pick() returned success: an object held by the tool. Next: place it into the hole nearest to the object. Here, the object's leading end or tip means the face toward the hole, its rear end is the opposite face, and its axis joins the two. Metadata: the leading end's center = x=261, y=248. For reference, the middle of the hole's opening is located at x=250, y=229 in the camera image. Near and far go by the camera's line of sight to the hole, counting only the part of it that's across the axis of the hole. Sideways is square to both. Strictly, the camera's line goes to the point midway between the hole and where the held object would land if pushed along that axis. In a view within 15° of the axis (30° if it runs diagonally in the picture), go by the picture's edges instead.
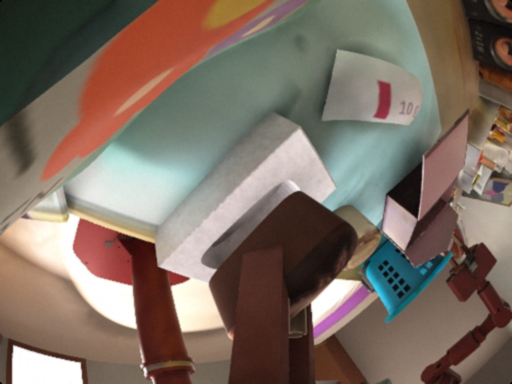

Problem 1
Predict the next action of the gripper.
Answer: Tilt the object's rear end 3.9° left and 9.2° to the far side, pivoting on its leading end. Shift the object 2 mm to the far side. Then guide it straight in.

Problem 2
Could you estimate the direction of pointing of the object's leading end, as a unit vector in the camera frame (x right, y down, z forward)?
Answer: [-0.41, -0.38, 0.83]

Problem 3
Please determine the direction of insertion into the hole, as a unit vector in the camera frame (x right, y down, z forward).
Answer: [-0.40, -0.53, 0.74]

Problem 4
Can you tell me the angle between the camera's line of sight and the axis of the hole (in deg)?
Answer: 49.5

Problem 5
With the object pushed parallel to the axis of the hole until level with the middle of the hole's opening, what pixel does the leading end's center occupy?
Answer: x=249, y=227
